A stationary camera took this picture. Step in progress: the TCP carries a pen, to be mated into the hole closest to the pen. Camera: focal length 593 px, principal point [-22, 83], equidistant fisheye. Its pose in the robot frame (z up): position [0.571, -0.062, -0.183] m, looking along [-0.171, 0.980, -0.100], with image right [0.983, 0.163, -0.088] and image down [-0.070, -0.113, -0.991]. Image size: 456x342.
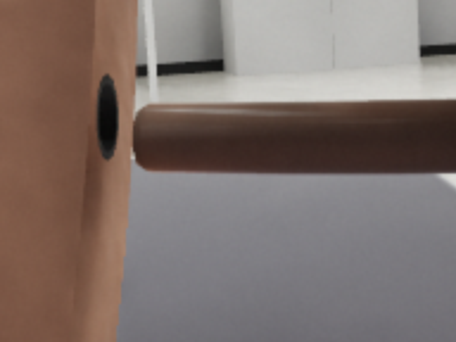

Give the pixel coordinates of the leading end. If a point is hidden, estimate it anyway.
[139, 137]
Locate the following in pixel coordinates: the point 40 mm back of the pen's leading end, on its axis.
[427, 136]
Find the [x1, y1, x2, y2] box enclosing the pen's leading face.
[130, 103, 148, 171]
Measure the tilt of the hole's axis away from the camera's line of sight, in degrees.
75°
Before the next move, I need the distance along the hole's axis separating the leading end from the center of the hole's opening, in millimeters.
6 mm
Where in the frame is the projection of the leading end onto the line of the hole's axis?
[145, 116]
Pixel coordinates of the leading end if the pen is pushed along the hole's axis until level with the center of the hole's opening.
[100, 137]
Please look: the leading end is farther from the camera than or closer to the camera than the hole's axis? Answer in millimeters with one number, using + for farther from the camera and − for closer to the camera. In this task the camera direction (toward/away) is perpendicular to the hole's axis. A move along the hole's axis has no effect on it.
-4
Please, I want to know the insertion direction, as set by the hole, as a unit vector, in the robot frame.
[-0.95, 0.31, 0.00]
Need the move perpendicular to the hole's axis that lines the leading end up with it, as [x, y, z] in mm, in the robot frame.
[1.4, 4.3, 2.1]
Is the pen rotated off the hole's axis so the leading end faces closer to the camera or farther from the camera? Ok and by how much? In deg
farther, 3°
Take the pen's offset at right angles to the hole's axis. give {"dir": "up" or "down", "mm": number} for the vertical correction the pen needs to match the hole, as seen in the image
{"dir": "up", "mm": 3}
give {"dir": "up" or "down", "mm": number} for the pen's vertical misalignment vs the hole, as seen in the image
{"dir": "down", "mm": 3}
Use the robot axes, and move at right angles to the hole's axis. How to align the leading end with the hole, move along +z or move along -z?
+z
